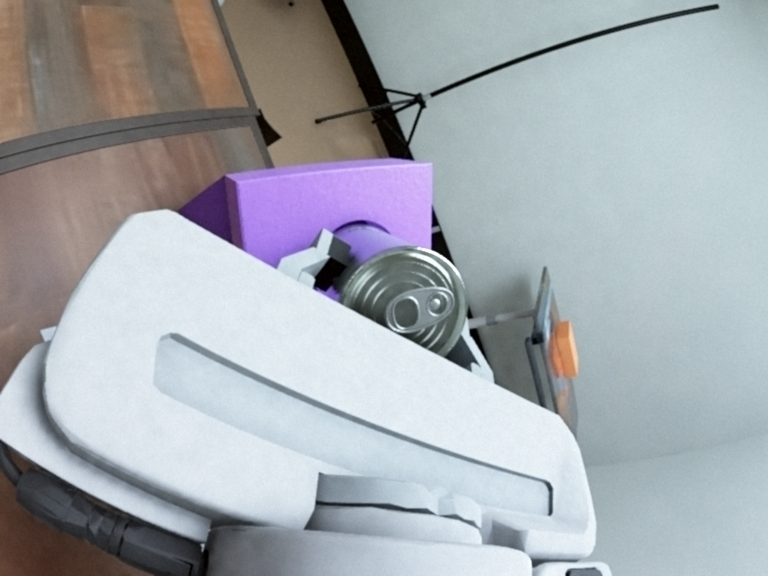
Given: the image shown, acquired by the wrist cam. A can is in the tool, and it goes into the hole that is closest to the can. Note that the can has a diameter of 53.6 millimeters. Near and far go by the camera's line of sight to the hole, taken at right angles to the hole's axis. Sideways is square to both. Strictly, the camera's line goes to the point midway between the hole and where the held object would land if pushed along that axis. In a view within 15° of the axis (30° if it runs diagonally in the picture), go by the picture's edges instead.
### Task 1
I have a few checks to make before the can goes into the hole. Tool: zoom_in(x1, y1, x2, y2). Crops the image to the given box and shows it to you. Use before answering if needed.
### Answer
zoom_in(220, 130, 540, 450)
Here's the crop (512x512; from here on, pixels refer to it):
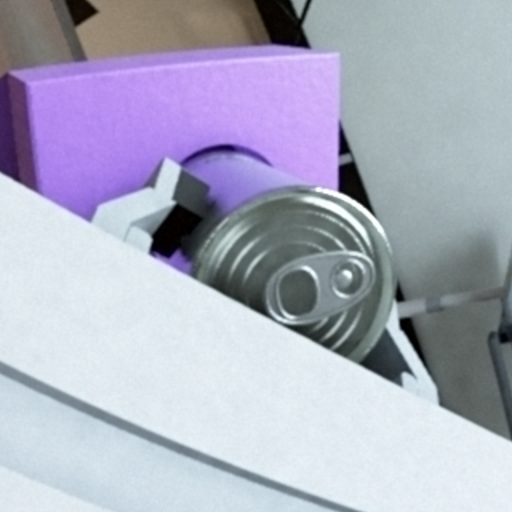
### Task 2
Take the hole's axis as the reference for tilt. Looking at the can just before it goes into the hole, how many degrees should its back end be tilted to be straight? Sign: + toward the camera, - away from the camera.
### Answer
-16°
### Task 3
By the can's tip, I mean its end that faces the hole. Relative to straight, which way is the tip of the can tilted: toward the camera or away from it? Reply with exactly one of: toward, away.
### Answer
away
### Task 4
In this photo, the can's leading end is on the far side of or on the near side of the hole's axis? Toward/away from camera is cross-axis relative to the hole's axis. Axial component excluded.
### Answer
near side
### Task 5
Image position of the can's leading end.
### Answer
[224, 222]
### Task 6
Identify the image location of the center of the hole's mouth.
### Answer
[220, 218]
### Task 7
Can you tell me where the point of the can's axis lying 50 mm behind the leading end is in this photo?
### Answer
[257, 256]
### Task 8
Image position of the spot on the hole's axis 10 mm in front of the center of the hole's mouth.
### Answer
[232, 226]
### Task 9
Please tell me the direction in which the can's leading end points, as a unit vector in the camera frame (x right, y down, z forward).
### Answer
[-0.26, -0.25, 0.93]
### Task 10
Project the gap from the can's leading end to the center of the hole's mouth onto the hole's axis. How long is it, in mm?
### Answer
7.9 mm
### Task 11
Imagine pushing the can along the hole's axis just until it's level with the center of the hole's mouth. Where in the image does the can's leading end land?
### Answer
[215, 216]
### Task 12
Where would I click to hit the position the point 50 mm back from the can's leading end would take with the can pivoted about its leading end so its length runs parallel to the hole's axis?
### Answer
[296, 270]
